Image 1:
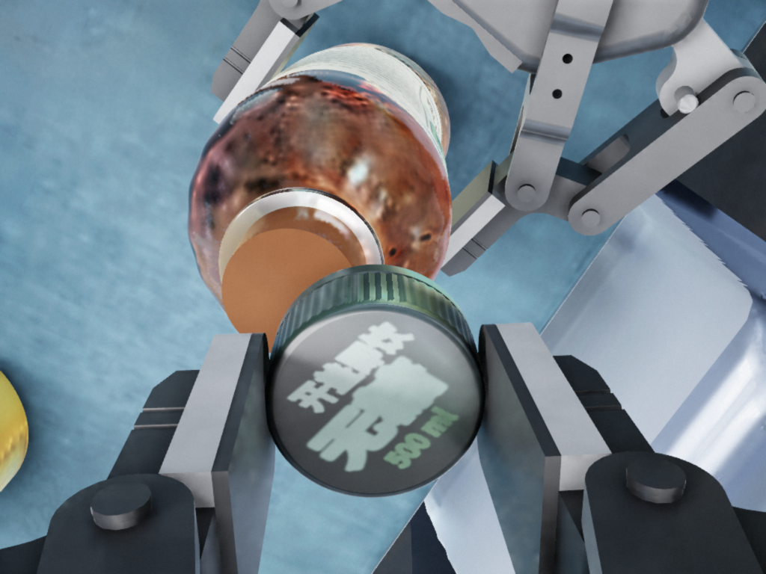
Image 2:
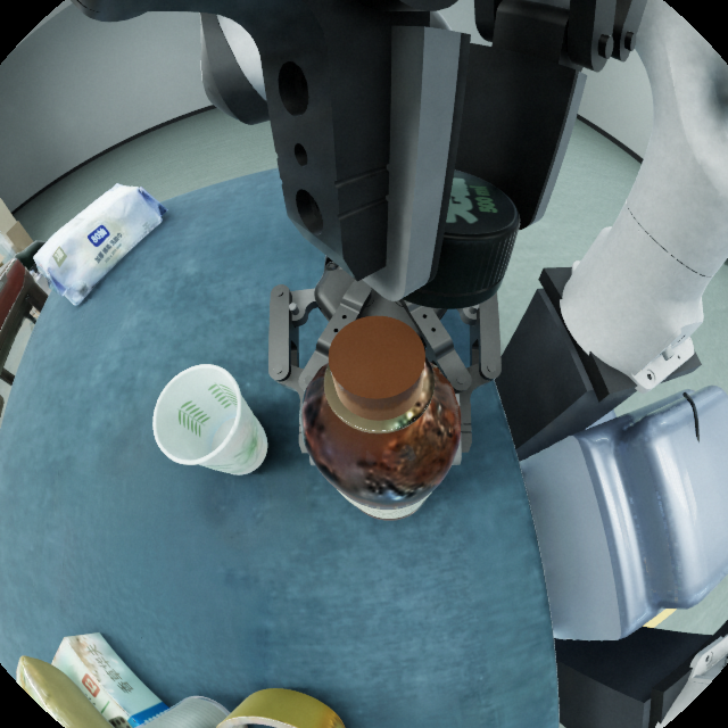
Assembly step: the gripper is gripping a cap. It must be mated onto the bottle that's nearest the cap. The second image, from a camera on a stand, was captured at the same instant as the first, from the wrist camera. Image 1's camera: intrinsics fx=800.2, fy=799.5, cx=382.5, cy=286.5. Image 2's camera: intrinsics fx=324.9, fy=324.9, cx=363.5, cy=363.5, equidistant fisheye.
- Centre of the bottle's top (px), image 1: [290, 294]
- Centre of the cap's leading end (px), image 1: [373, 358]
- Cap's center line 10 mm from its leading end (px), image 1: [376, 388]
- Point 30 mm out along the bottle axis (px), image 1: [265, 369]
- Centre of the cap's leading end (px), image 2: [434, 258]
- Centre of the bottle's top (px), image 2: [376, 353]
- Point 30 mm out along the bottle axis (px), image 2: [374, 266]
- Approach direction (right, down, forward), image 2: [0.05, 0.50, 0.86]
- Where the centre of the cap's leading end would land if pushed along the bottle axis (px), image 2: [423, 325]
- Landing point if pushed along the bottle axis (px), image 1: [376, 300]
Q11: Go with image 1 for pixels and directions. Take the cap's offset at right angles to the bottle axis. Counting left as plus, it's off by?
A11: -16 mm
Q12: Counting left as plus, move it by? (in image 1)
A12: 16 mm
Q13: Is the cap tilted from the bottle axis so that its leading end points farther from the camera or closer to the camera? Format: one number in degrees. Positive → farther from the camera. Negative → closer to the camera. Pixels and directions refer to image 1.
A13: +1.6
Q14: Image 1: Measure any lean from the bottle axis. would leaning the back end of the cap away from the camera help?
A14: yes
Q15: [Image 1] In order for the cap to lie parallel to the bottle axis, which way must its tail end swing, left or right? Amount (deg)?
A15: 3.4° left
